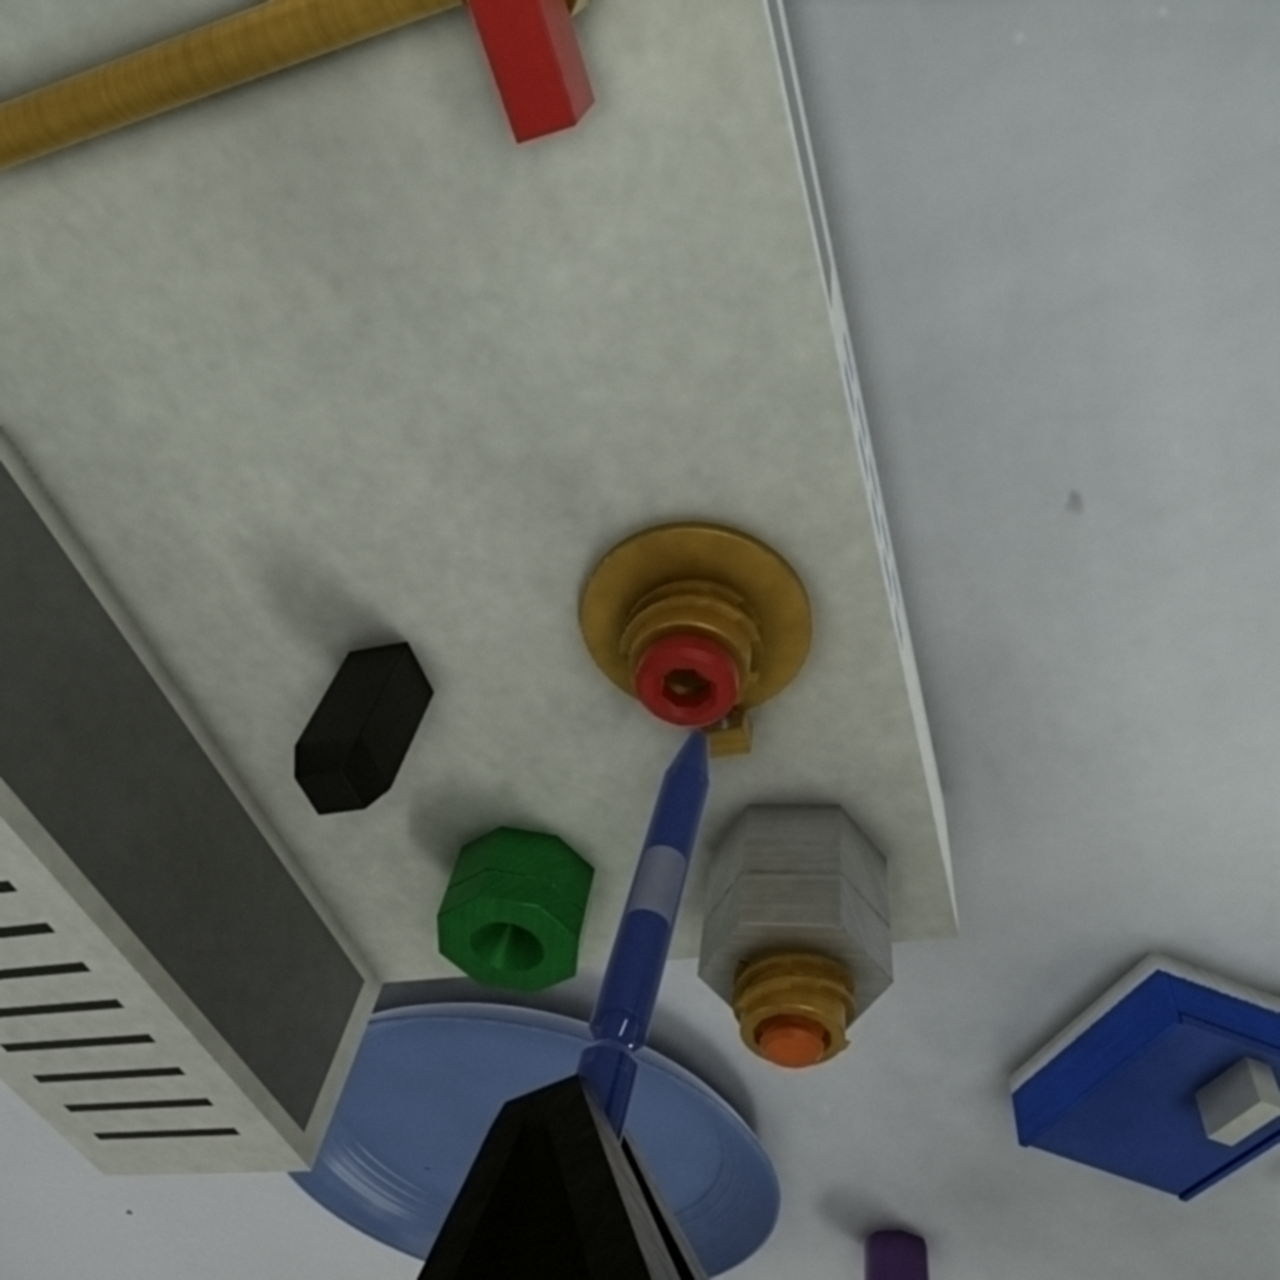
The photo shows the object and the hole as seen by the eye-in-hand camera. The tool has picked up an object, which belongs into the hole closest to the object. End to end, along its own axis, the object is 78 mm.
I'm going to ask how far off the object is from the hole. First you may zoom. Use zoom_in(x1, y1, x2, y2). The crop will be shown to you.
zoom_in(610, 570, 870, 830)
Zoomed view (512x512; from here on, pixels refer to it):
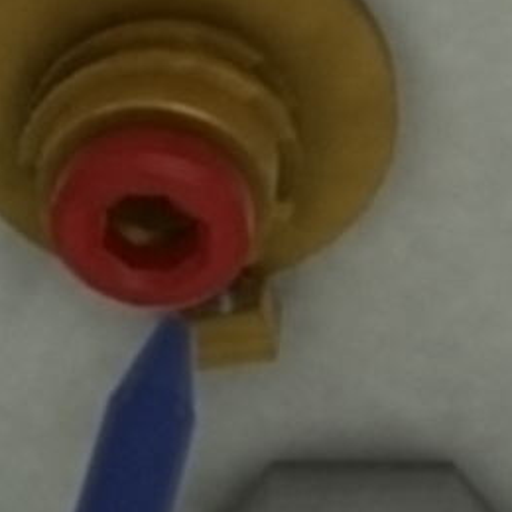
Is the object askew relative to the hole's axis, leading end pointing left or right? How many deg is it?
Right, 5°
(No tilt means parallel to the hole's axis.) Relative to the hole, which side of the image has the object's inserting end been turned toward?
Right
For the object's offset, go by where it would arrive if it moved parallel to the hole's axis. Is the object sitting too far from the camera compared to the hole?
Yes
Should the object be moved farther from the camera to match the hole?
No
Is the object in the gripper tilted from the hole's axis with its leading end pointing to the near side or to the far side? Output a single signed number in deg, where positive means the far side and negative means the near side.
-1
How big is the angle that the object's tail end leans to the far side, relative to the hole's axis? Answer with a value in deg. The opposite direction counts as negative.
1
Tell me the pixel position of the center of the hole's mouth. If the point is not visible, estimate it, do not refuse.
x=148, y=241
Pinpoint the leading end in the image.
x=174, y=328
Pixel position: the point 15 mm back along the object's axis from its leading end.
x=141, y=451
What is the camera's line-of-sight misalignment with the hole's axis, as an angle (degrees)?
40°
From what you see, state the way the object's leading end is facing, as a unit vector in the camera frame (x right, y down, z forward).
[0.22, -0.60, 0.77]
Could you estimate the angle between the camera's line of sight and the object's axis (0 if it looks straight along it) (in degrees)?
43°
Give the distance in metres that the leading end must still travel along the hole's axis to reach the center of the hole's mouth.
0.0083 m
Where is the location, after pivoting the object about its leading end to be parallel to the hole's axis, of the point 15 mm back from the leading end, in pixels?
x=157, y=452
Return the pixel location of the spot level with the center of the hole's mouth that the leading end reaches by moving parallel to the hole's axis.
x=183, y=266
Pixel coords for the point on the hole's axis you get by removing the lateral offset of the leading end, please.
x=138, y=302
